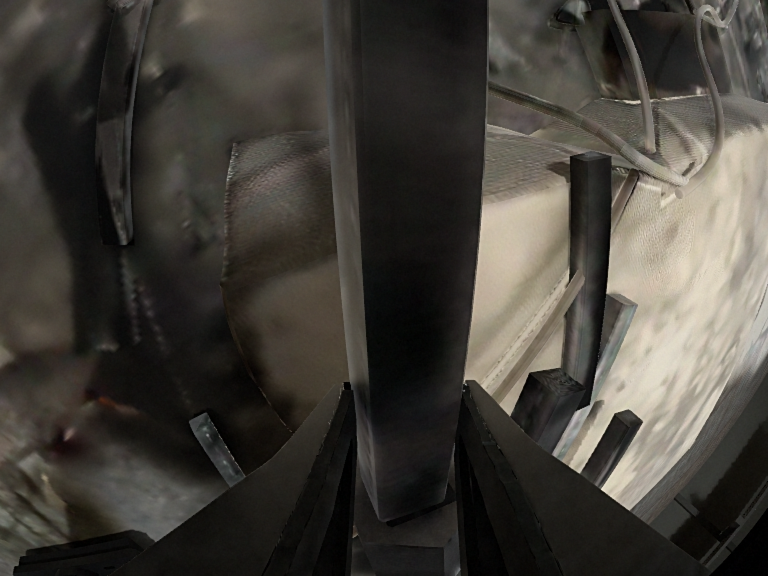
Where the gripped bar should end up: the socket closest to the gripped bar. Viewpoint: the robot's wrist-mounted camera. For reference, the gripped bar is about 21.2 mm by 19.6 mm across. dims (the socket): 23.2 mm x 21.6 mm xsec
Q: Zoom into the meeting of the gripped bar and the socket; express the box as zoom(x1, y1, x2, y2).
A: zoom(170, 230, 510, 570)
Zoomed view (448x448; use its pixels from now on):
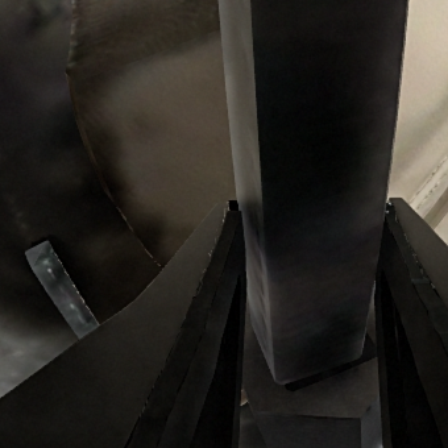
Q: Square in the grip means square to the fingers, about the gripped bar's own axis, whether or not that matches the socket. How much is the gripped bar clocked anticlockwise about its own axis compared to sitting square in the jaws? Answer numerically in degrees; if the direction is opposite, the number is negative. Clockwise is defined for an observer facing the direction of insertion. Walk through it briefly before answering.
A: Across its leading end, its midline runs from [262, 352] to [346, 325]
Square in the fingers, that would run from [260, 338] to [350, 338]
So it's rolled about 21° anticlockwise
Final answer: 21
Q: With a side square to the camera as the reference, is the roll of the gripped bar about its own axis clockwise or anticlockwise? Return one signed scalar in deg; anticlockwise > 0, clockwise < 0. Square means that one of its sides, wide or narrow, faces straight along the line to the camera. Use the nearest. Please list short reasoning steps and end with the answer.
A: Across its leading end, its midline runs from [262, 352] to [346, 325]
Square to the camera, that would run from [260, 338] to [350, 339]
So it's rolled about 22° anticlockwise
Final answer: 22
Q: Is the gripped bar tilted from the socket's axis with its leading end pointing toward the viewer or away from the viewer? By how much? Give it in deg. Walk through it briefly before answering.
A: If it were straight, the gripped bar would be seen about 33° from end-on
It's seen about 31° from end-on
Its rear end leans 33 - 31 = 2° toward the viewer, so its leading end points away from the viewer
Final answer: Away, 2°
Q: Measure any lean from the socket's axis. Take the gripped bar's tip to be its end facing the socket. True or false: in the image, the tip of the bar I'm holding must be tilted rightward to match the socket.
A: True
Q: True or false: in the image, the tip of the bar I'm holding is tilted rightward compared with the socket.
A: False
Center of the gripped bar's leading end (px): [305, 339]
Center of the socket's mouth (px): [317, 340]
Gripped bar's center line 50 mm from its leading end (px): [307, 186]
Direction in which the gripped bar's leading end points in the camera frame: [0.02, 0.86, 0.50]
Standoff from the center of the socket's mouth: 1.7 mm
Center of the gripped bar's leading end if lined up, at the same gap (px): [316, 336]
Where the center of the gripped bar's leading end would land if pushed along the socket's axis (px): [306, 342]
